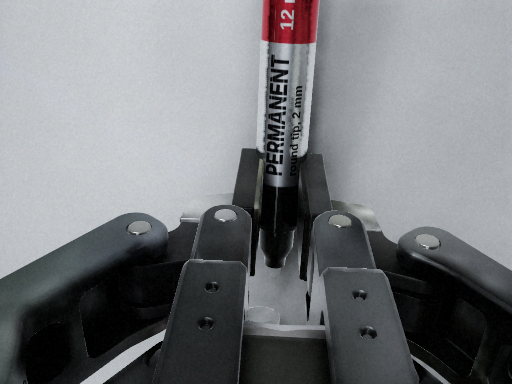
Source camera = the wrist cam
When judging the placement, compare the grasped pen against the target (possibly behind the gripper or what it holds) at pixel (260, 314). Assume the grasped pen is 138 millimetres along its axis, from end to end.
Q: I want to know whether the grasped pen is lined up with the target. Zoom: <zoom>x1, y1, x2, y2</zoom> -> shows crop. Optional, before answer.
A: <zoom>190, 180, 380, 370</zoom>
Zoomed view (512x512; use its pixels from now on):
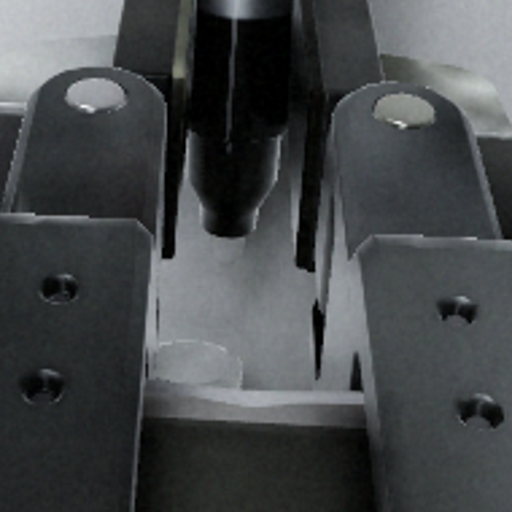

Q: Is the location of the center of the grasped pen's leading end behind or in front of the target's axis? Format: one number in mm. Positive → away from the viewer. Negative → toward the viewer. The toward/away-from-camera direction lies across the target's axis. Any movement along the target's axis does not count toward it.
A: -0.1

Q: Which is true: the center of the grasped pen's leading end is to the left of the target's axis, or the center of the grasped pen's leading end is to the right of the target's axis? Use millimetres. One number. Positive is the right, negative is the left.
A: +4.2

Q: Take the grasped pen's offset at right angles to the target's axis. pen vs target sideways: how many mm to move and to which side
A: 4.2 mm, left

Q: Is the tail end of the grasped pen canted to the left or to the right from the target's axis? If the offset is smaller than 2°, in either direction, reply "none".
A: none

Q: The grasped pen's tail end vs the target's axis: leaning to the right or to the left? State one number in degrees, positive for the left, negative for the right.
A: -1

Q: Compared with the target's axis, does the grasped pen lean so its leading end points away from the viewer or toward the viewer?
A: Away

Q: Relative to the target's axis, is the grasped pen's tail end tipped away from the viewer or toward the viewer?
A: Toward

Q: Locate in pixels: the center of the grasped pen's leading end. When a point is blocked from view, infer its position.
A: (225, 265)

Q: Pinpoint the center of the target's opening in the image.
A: (189, 362)

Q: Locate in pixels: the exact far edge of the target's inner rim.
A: (190, 342)

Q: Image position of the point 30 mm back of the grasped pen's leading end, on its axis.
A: (239, 44)

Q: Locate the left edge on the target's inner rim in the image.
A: (142, 360)

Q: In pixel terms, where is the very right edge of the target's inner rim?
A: (235, 364)

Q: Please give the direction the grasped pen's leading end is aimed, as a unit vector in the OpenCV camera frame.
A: [-0.04, 0.92, 0.40]

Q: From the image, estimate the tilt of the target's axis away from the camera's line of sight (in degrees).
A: 64°

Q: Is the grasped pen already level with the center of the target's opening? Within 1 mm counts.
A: No

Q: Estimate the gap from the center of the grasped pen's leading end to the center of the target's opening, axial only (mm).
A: 13.2 mm

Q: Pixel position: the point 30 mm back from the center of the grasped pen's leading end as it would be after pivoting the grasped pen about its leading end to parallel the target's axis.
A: (233, 29)

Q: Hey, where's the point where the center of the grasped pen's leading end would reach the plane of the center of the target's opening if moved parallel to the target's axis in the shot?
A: (222, 363)
